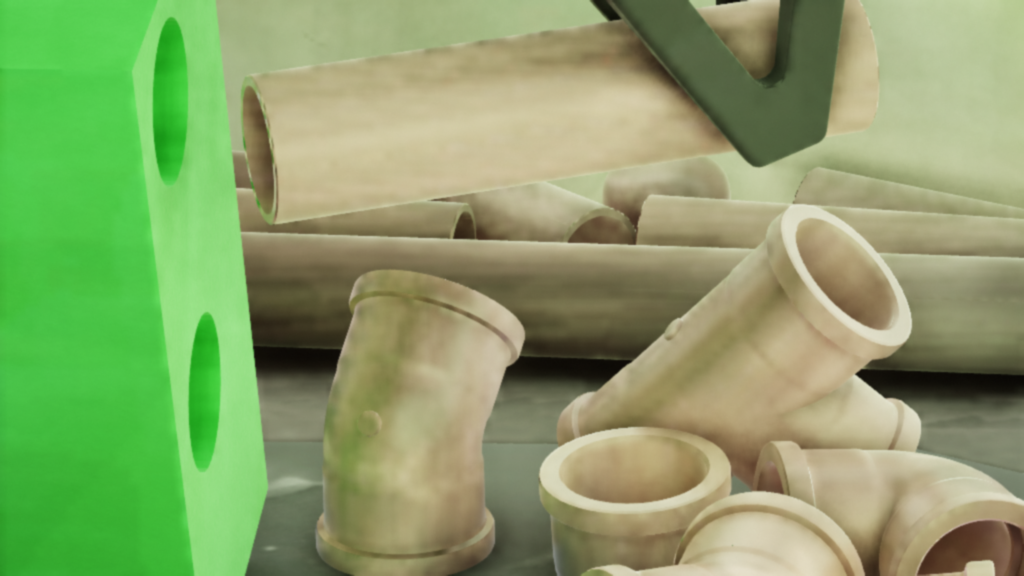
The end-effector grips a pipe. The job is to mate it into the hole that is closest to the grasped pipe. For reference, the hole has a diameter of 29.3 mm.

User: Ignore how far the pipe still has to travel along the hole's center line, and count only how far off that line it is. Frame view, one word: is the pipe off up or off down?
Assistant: down
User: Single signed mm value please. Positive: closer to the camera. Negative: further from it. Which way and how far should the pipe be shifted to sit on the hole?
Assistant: -1.4
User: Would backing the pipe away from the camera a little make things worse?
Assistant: No
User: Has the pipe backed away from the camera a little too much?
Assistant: No
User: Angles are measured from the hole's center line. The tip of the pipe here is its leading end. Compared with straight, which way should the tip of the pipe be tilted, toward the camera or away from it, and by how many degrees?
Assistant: Away from the camera, 22°
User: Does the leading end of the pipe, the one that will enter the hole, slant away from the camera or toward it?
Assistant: toward
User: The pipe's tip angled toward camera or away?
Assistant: toward
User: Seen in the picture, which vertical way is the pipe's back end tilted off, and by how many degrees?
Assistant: Up, 10°
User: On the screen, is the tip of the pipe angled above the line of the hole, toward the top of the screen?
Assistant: No
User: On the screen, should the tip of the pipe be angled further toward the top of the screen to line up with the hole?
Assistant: Yes
